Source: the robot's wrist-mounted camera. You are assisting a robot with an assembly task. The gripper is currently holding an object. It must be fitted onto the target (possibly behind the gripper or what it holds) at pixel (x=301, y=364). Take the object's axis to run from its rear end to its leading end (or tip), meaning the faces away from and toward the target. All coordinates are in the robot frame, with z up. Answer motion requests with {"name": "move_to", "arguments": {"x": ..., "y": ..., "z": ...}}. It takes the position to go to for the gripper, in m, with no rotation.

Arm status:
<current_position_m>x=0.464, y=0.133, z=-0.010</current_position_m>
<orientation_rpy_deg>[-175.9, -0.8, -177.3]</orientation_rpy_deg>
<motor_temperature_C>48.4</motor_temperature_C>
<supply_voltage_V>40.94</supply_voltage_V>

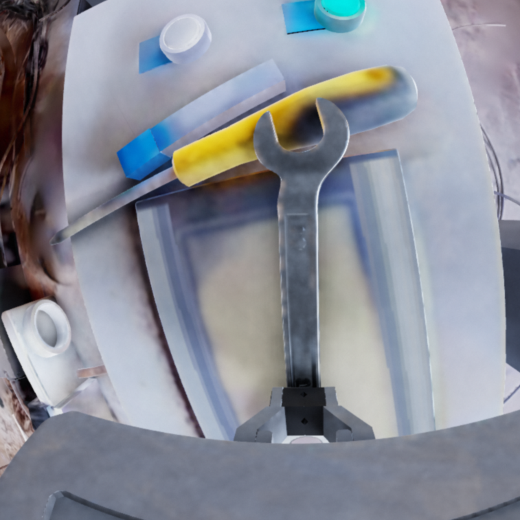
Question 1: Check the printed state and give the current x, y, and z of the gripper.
x=0.464, y=0.133, z=-0.010
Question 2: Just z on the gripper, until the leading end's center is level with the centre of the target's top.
{"name": "move_to", "arguments": {"x": 0.464, "y": 0.133, "z": -0.026}}
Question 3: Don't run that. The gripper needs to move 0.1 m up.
{"name": "move_to", "arguments": {"x": 0.464, "y": 0.133, "z": 0.090}}
